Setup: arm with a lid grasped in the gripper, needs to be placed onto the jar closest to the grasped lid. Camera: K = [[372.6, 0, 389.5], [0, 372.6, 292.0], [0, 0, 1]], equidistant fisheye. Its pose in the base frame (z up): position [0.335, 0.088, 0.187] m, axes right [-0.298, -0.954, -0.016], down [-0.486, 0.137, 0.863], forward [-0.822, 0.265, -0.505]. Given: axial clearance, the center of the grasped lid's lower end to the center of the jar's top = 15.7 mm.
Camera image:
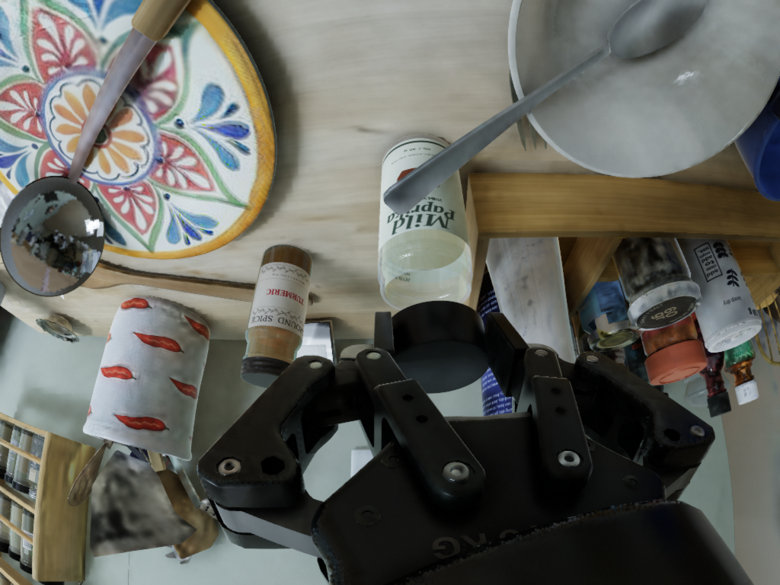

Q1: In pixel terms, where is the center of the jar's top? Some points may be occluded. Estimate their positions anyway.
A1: (426, 293)

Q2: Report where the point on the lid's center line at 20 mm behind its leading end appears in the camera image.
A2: (437, 368)

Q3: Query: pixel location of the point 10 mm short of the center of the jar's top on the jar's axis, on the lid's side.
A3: (426, 312)

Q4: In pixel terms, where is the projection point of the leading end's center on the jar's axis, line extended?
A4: (427, 322)

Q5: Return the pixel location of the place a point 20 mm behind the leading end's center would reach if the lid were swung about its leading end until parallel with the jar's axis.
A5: (435, 372)

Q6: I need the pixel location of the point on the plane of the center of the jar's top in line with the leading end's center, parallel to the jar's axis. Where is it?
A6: (432, 304)

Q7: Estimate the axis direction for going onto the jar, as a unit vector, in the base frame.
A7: [0.00, 0.00, -1.00]

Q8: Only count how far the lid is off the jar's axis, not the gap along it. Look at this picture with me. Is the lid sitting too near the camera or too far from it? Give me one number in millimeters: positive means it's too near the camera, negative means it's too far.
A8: -11.6 mm

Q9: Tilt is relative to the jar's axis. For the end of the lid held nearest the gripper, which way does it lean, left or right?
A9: right

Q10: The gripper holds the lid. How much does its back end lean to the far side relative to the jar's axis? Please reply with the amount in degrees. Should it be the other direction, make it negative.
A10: -11.4

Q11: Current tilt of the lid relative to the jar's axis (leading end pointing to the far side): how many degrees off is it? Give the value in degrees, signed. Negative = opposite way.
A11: 11.4

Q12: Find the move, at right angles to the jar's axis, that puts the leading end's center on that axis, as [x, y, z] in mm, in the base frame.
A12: [12.0, 0.7, 0.0]
